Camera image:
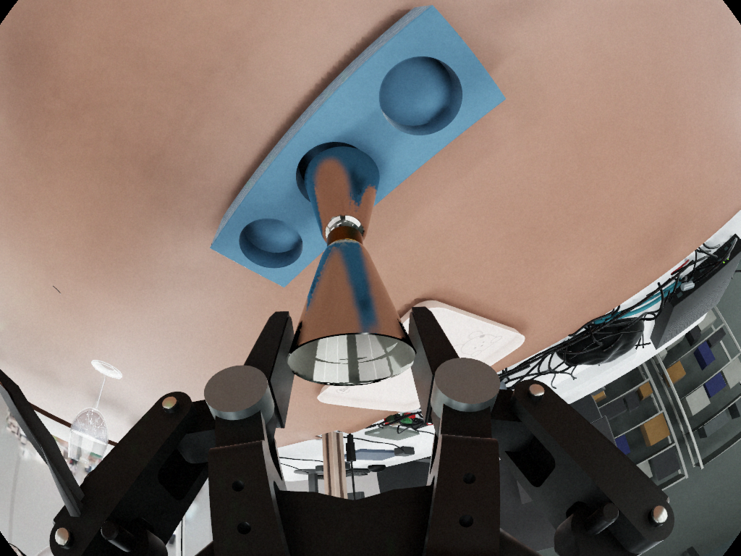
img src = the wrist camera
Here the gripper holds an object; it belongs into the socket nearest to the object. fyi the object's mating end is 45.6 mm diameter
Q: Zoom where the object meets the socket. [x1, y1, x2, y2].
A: [140, 20, 520, 400]
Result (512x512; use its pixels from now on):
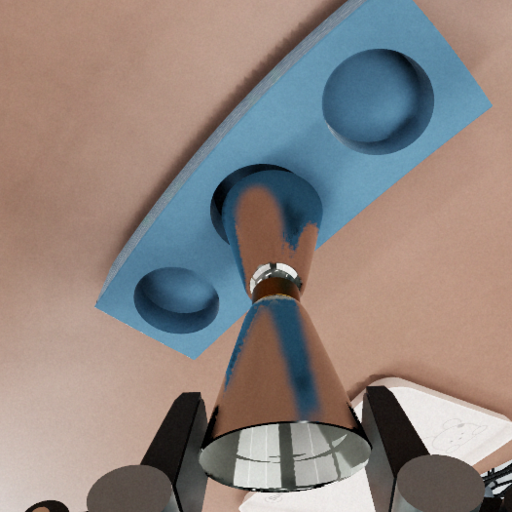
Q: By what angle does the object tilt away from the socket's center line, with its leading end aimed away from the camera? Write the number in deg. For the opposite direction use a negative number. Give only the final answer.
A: -4
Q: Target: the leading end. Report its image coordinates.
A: (272, 214)
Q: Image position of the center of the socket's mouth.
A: (262, 211)
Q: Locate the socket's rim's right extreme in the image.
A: (314, 210)
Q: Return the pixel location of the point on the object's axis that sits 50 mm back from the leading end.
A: (275, 289)
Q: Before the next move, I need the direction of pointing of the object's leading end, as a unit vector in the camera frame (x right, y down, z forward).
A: [-0.09, -0.77, 0.63]
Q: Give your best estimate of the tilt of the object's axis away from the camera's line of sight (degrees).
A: 33°
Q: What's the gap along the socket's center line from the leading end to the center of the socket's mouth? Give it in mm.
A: 4 mm
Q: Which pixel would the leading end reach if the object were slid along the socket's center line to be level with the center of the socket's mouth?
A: (272, 210)
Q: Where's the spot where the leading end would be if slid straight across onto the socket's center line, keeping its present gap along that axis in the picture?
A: (262, 215)
